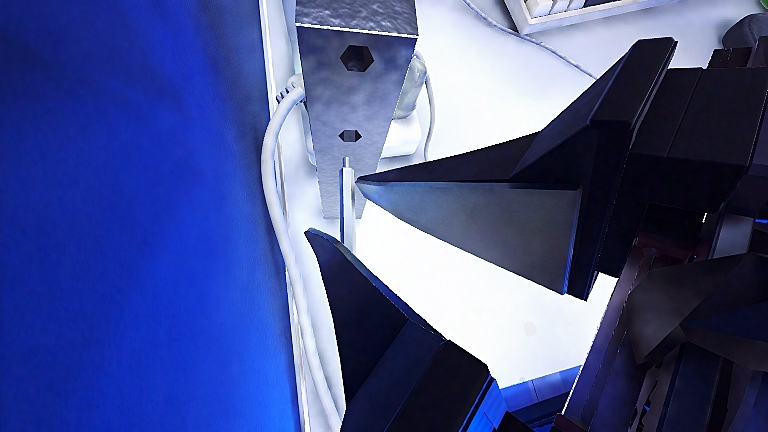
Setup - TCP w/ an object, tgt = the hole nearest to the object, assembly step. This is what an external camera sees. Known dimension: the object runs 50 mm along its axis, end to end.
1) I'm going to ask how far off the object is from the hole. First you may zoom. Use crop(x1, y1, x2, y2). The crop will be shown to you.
crop(260, 110, 410, 260)
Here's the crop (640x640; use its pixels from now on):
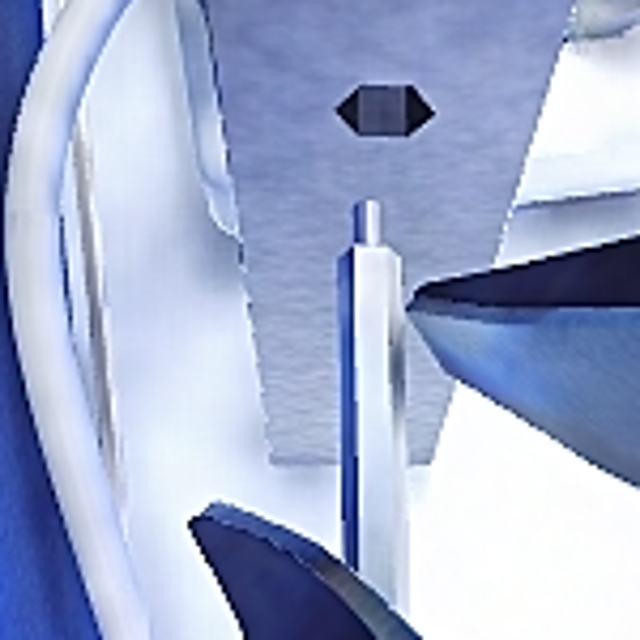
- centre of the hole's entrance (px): (385, 112)
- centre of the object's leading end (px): (368, 206)
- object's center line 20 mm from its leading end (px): (373, 417)
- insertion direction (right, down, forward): [-0.06, -0.96, 0.28]
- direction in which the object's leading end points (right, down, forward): [-0.06, -0.95, 0.30]
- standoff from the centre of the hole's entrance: 11.0 mm
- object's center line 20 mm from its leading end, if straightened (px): (373, 419)
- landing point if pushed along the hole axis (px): (366, 99)

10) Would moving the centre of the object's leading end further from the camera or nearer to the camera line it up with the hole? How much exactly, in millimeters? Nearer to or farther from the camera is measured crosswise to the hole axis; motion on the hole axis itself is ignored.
2.2 mm further

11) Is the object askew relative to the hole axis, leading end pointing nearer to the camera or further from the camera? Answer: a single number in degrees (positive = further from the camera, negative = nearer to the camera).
1.4

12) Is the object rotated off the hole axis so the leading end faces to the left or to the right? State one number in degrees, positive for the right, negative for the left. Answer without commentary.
0.0
